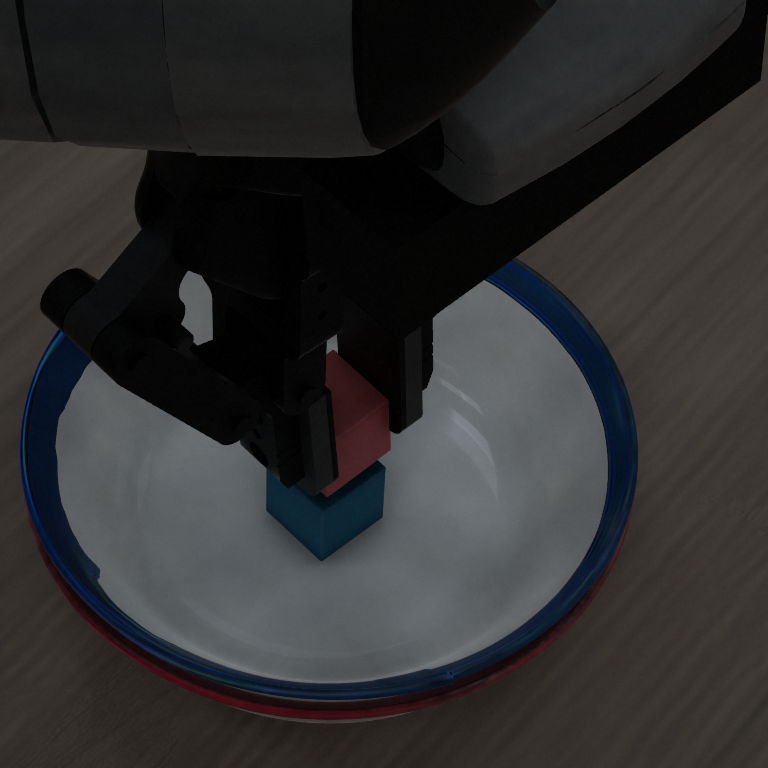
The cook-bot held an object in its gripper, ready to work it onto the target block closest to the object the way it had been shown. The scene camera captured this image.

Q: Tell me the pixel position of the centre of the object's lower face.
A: (331, 448)
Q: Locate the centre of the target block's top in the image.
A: (326, 463)
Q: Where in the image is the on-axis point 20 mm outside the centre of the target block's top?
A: (327, 411)
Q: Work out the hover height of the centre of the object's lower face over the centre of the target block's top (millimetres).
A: 3.0 mm
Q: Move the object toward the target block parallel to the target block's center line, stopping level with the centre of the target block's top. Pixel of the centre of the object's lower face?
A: (331, 456)
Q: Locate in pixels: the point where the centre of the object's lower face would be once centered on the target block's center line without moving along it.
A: (326, 455)
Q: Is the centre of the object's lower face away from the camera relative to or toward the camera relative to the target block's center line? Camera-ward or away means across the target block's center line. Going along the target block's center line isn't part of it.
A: Away
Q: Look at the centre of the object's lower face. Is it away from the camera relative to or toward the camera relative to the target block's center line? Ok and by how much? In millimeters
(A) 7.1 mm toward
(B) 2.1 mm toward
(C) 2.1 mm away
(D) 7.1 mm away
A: C
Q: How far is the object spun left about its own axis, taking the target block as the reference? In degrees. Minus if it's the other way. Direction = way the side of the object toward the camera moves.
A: 0.4
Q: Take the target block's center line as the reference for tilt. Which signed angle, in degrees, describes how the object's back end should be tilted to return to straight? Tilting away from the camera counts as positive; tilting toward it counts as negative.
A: +1.7°
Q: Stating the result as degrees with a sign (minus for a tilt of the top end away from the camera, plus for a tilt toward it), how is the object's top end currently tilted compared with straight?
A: +1.7°
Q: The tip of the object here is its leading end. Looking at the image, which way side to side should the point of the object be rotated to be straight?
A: Left
